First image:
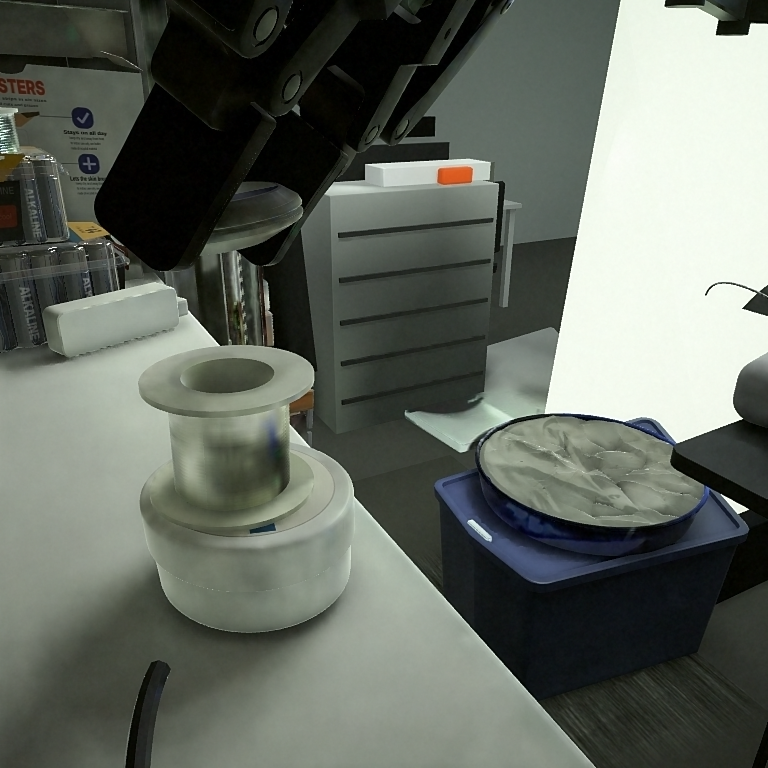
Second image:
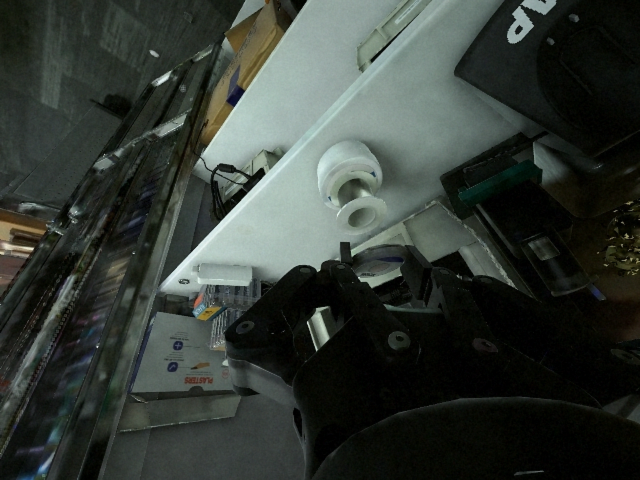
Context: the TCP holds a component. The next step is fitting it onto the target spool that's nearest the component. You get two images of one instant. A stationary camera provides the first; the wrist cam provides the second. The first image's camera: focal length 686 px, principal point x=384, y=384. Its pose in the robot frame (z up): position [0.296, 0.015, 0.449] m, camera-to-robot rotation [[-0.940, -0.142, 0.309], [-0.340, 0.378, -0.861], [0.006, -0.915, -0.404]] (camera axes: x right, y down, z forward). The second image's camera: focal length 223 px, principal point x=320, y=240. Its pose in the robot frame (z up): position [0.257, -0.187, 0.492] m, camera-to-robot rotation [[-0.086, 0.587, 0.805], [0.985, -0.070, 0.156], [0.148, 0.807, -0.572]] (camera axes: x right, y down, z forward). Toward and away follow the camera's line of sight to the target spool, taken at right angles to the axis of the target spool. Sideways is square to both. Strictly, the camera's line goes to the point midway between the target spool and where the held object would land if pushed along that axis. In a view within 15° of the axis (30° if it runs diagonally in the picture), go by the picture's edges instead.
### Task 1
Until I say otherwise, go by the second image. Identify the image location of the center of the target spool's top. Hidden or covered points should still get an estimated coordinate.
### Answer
x=361, y=218
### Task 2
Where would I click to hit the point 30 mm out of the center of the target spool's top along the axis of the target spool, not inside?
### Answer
x=372, y=249
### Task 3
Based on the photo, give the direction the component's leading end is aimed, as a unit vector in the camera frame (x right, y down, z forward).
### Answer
[-0.18, -0.85, 0.49]
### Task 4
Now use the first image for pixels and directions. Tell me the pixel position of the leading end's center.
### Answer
x=214, y=242
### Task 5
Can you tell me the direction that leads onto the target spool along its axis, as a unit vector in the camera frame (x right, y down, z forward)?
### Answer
[-0.01, 0.91, 0.40]
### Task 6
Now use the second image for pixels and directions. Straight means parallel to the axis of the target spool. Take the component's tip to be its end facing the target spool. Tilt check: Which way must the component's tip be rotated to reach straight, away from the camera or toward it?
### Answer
The tip must be rotated 6° away from the camera.
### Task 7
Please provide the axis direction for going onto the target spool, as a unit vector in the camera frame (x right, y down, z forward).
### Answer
[-0.15, -0.81, 0.57]
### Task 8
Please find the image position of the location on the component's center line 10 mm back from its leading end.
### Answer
x=378, y=266
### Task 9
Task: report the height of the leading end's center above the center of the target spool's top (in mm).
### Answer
33.8
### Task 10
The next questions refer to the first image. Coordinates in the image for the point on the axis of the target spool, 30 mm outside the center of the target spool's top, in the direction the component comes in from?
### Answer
x=216, y=258
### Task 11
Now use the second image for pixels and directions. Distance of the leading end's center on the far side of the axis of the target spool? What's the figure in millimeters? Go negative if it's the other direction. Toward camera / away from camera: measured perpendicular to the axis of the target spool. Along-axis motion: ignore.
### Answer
0.2
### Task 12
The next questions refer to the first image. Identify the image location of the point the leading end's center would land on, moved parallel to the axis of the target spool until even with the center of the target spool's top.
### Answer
x=226, y=374
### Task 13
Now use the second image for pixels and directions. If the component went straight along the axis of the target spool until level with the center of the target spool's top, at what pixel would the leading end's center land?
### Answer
x=362, y=218
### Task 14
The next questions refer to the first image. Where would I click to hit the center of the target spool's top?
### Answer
x=227, y=374
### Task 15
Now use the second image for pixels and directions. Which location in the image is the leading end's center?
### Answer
x=374, y=253
